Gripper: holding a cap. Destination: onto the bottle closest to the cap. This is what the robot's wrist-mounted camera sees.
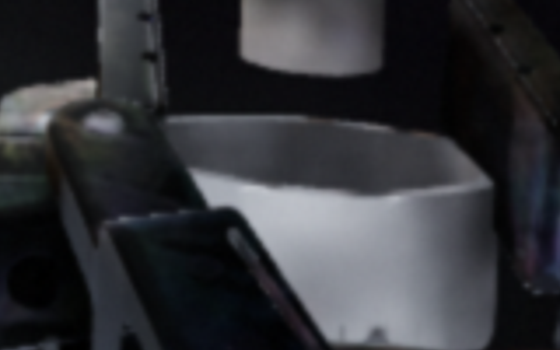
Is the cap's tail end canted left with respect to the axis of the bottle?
Yes

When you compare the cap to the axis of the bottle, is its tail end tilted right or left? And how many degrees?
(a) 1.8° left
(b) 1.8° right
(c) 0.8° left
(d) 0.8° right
a

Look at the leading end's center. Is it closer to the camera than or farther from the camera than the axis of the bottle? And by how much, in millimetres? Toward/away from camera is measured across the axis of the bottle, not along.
Hard to tell from this view: probably between 10.0 mm closer and 1.0 mm farther. A closer look or another angle would help.

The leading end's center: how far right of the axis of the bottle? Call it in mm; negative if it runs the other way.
0.4

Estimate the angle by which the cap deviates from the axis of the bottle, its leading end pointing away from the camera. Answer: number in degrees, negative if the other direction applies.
-3.2

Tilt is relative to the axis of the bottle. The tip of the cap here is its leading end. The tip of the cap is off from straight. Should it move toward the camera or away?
away
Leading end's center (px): x=311, y=149
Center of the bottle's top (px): x=310, y=60
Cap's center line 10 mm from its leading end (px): x=306, y=226
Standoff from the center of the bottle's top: 11.2 mm
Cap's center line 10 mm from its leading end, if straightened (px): x=309, y=228
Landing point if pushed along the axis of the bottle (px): x=313, y=61
